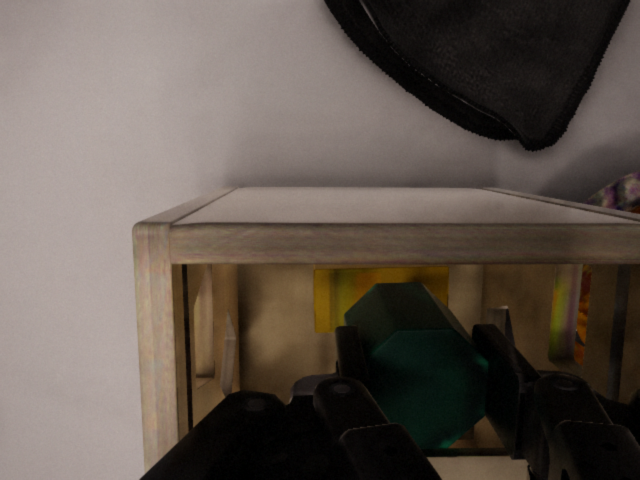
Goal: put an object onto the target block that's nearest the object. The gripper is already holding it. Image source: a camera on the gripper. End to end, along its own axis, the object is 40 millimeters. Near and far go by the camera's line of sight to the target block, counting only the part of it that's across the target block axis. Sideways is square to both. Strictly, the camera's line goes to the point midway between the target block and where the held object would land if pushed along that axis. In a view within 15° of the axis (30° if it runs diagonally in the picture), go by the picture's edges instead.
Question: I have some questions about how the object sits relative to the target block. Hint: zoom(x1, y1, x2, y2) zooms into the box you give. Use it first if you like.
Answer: zoom(220, 200, 490, 470)
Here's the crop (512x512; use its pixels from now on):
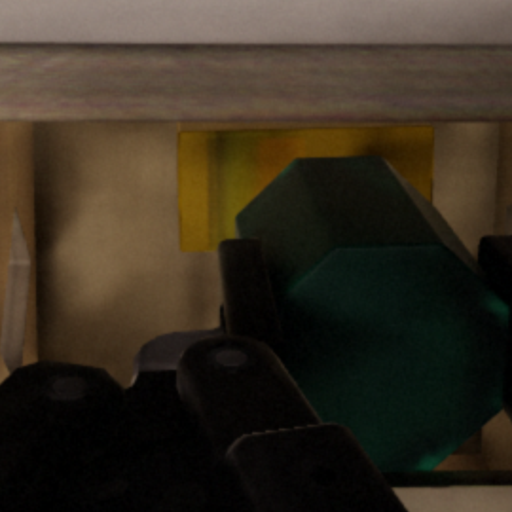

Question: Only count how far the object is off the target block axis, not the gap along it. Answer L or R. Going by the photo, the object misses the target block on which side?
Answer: L

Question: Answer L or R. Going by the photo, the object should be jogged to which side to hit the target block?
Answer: R

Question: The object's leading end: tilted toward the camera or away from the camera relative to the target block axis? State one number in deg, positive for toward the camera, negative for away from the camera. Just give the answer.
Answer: 4

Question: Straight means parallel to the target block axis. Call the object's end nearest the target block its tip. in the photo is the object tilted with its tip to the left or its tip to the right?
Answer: right

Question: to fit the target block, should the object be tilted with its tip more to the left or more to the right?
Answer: left

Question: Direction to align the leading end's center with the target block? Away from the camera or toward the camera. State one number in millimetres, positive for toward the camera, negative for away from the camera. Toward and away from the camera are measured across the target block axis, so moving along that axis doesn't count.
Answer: -2.1

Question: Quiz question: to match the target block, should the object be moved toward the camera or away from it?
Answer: Away from it
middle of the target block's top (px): [306, 189]
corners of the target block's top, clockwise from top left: [177, 130], [435, 125], [432, 247], [179, 253]
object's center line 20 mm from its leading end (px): [355, 300]
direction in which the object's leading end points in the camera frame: [-0.03, -0.24, 0.97]
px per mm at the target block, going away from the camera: 4.2
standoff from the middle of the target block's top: 47.5 mm
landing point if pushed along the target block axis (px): [299, 183]
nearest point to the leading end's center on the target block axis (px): [343, 259]
